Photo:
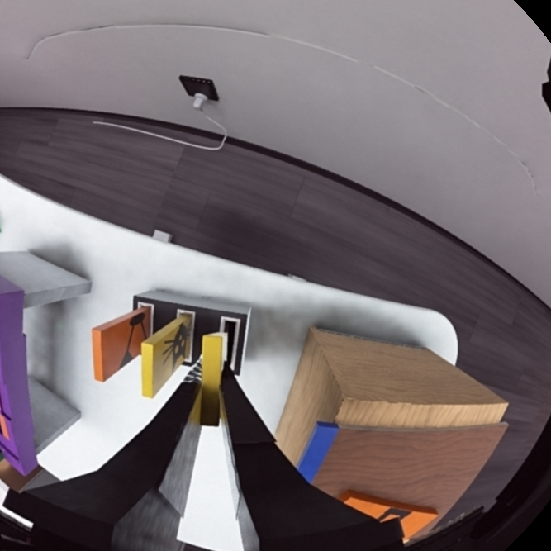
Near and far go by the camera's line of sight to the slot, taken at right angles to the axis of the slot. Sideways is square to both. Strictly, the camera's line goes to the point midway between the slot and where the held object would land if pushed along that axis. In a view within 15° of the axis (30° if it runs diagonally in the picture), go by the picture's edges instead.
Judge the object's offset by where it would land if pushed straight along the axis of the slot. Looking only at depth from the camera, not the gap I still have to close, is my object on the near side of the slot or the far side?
It's on the far side.
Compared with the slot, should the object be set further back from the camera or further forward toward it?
Further forward
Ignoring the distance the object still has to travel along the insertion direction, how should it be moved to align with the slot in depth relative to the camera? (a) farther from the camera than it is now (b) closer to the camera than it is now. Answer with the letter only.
b
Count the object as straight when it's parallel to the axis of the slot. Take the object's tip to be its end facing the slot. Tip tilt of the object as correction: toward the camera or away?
As correction, the tip should be tilted 19° toward the camera.
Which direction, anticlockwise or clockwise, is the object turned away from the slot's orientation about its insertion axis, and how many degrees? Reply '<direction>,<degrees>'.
anticlockwise,5
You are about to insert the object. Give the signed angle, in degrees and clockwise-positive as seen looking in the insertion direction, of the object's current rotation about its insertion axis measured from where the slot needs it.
-5°
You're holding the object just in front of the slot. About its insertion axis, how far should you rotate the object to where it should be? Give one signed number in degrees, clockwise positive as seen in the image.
+5°
